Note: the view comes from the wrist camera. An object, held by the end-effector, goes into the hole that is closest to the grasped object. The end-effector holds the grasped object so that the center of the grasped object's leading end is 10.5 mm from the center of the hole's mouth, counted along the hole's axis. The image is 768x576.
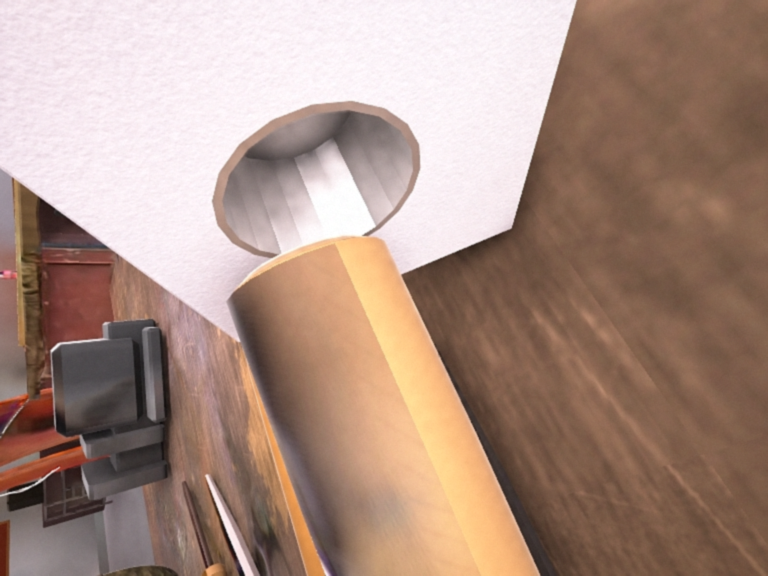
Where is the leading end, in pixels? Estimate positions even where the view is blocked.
(304, 263)

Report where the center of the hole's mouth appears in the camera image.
(324, 195)

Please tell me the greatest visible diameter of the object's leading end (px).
145

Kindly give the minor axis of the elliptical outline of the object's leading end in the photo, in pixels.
37

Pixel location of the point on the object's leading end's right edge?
(370, 236)

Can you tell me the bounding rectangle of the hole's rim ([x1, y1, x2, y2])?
[223, 110, 412, 255]

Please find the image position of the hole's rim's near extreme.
(299, 117)

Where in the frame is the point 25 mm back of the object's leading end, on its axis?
(350, 373)

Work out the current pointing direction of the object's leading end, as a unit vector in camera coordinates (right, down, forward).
[-0.40, -0.91, 0.13]

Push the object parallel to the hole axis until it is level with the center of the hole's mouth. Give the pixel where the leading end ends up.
(290, 225)

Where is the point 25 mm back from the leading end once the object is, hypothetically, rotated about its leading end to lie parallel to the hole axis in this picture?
(343, 370)

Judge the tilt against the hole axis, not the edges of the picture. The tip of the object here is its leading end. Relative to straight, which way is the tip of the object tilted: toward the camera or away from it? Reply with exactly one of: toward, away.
toward

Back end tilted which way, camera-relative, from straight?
Away from the camera.

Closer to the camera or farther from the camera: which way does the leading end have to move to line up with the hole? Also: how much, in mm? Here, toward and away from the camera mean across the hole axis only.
5.6 mm closer

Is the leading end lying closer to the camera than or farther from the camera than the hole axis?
Farther

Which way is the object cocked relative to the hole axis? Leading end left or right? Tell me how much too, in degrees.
1.3° left
